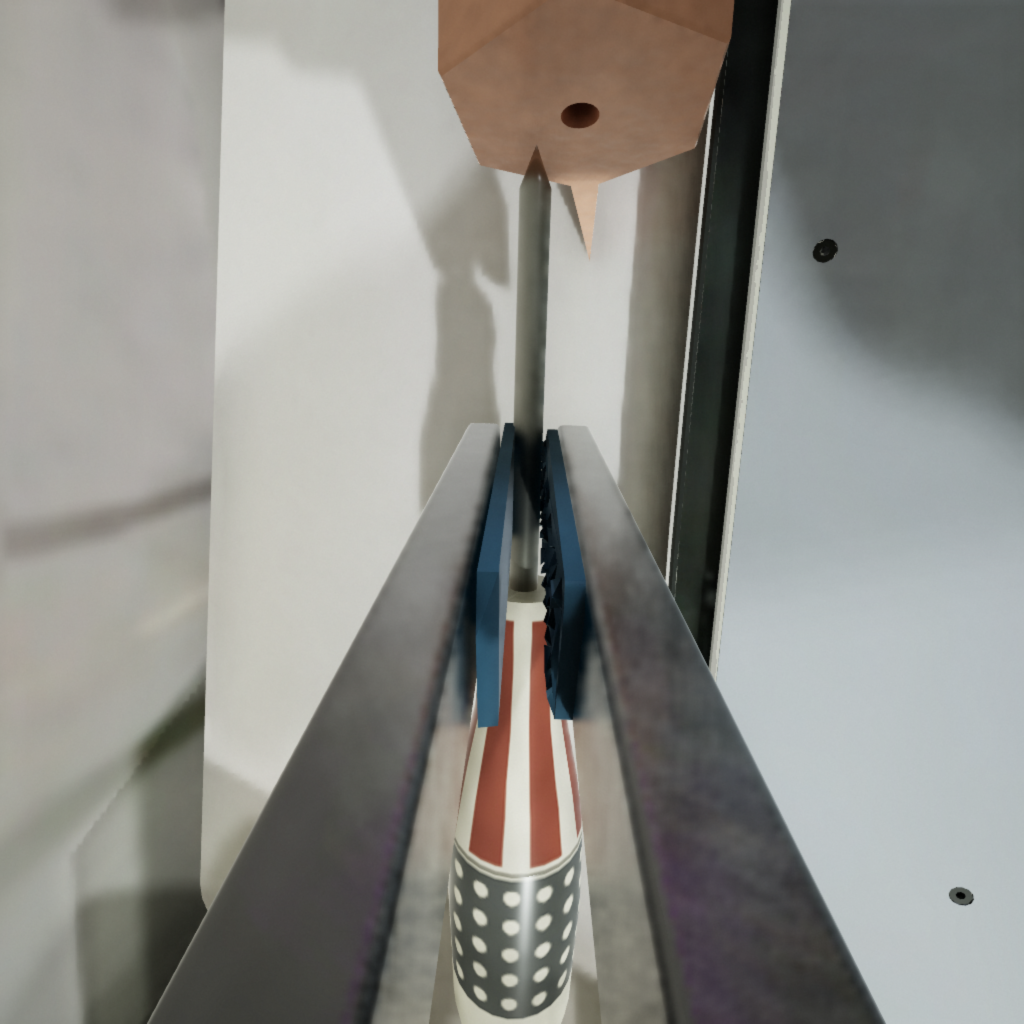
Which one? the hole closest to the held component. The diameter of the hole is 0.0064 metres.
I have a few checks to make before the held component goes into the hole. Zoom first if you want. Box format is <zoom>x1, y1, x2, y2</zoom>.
<zoom>400, 30, 680, 310</zoom>
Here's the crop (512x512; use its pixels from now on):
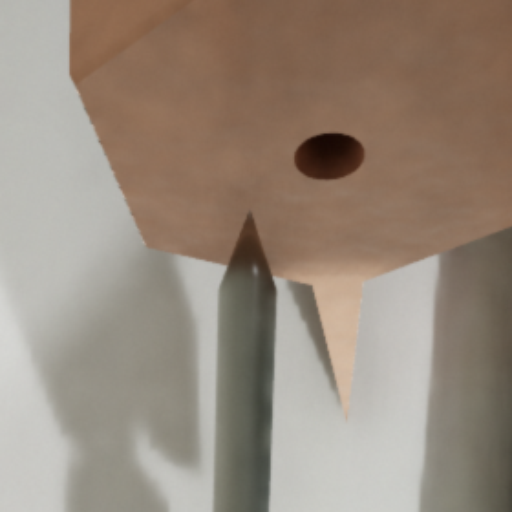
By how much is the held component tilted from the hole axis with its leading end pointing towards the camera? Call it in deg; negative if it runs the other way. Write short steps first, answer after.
If it were straight, the held component would be seen about 61° from end-on
It's seen about 63° from end-on
Its back end leans 63 - 61 = 2° farther from the camera, so its leading end points closer to the camera
So: 2
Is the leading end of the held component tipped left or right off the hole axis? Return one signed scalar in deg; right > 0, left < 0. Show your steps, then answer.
Leading end at [250, 208]
20 mm back along its center line: [241, 440]
If it were straight, that would be at [242, 438]
The difference has a component of 0.7 px left
At about 10.33 px/mm, that's 0.7 / 10.33 = 0.1 mm
Its back end leans asin(0.1 / 20) = 0° that way
So: 0
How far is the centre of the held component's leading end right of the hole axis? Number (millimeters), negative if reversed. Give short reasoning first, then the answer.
Leading end at [250, 208], hole at [329, 157]
Gap along the axis ≈ 4.3 mm
Pushed straight in, it lands at [251, 157]
Its miss has a component of 77.5 px left
Scale that way ≈ 10.91 px/mm
Offset = 77.5 / 10.91 = 7.1 mm
So: -7.1
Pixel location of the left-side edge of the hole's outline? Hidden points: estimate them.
[293, 158]
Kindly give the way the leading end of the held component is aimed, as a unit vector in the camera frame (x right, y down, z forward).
[0.03, -0.98, -0.19]
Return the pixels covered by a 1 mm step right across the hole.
11.0
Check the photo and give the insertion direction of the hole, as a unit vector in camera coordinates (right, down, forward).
[0.03, -0.99, -0.15]
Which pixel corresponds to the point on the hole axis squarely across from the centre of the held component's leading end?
[326, 209]
